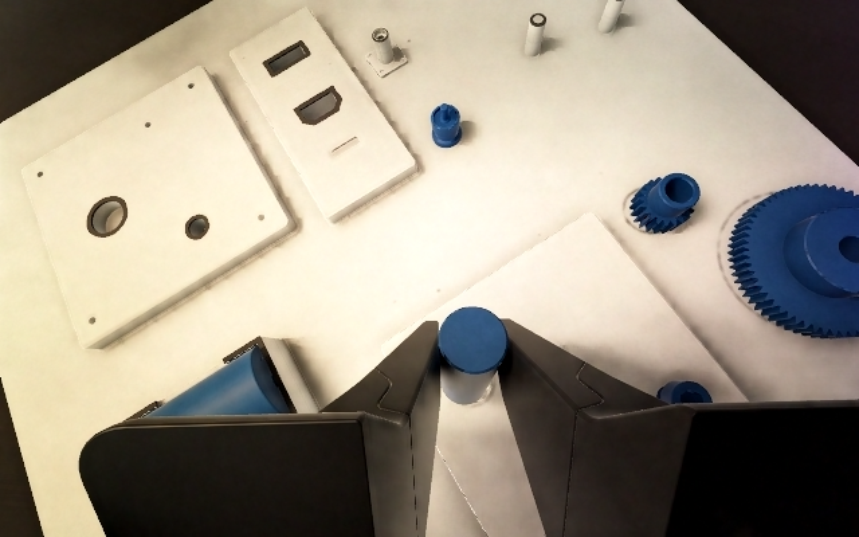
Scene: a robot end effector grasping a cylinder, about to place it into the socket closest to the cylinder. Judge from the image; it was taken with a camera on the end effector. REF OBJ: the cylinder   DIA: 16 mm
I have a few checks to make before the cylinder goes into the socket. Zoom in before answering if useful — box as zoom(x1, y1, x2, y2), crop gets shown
zoom(420, 300, 570, 450)
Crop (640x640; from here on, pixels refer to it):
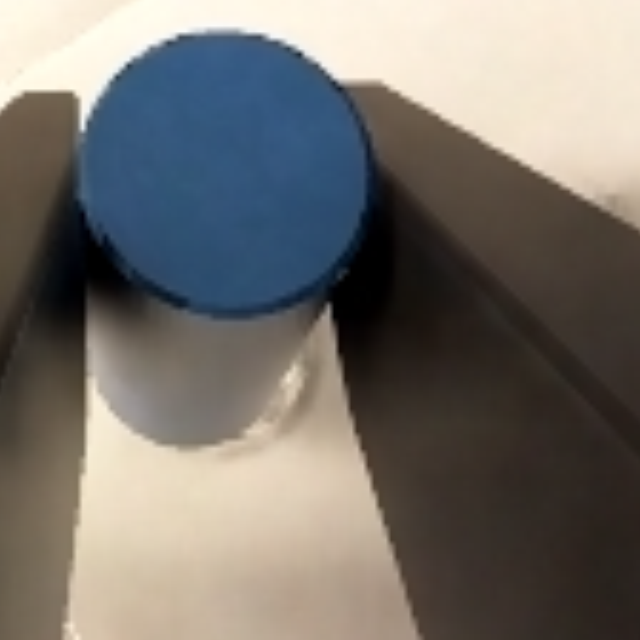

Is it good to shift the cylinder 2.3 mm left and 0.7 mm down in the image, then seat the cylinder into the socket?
Not yet. That move goes the wrong way. Swing the cylinder's rear end 4° left and 13° down in the image, pivoting on its leading end. Shift the cylinder 2.3 mm right and 0.7 mm down in the image. Then guide it straight in.
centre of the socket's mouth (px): x=214, y=344
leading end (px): x=186, y=345
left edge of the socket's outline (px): x=121, y=344
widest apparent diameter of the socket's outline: 192 px
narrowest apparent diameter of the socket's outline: 182 px
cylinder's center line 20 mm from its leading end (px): x=199, y=288
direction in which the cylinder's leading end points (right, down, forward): [0.03, 0.46, 0.89]
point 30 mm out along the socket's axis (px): x=215, y=360
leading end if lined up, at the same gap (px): x=214, y=353
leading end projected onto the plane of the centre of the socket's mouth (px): x=188, y=337
